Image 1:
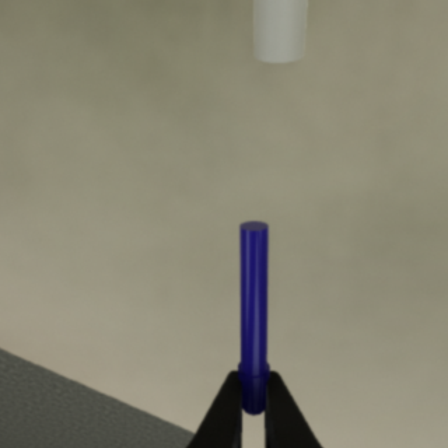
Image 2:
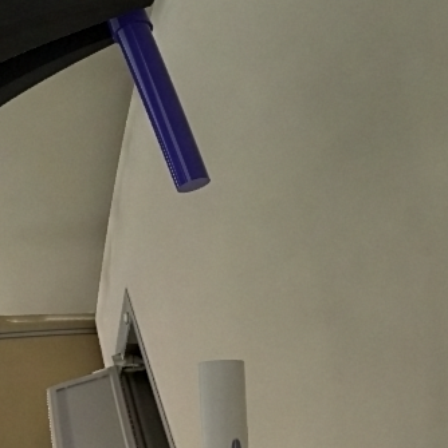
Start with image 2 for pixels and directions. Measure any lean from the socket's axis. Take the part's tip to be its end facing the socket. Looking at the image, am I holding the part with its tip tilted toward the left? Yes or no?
No
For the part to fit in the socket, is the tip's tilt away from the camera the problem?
Yes
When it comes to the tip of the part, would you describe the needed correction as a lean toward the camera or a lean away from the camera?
Toward
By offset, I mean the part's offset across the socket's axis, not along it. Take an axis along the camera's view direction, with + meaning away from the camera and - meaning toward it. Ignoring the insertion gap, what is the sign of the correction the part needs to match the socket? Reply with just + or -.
+
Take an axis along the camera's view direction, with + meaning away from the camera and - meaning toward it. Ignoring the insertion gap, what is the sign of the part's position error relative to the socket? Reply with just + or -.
-
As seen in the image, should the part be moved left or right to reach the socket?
Right
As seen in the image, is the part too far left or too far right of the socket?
Too far left
